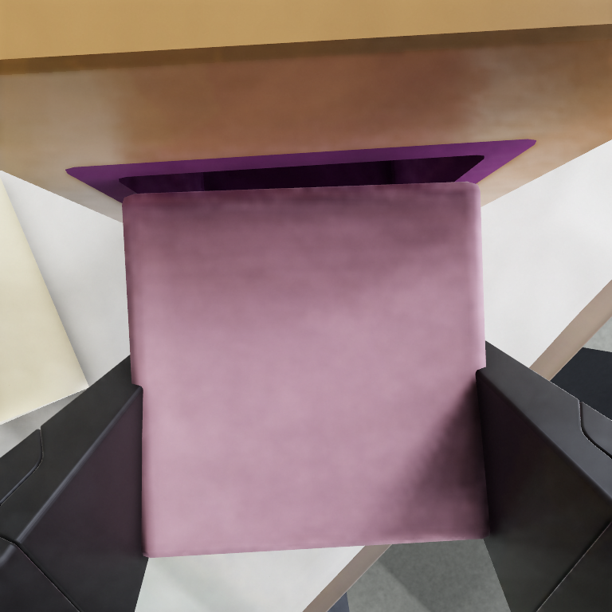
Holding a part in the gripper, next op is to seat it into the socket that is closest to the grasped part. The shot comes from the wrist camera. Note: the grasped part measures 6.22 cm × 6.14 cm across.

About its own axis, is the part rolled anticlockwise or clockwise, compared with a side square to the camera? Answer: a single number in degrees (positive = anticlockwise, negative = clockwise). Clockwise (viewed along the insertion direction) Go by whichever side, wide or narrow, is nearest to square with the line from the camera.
-1
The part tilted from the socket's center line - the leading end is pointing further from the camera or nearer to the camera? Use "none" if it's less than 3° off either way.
none
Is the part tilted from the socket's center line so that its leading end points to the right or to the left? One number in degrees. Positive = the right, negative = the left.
1
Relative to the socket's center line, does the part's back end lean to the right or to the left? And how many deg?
1° left
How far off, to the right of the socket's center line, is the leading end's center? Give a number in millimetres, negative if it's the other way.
-0.5
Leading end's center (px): (300, 220)
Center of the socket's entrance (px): (302, 210)
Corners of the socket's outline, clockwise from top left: (112, 177), (490, 154), (396, 226), (206, 238)
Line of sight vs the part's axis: 79°
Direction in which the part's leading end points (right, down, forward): [-0.04, -1.00, -0.03]
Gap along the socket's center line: 2.7 mm
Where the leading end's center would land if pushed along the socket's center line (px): (300, 209)
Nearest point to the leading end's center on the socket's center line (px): (302, 220)
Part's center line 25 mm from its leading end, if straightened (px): (307, 321)
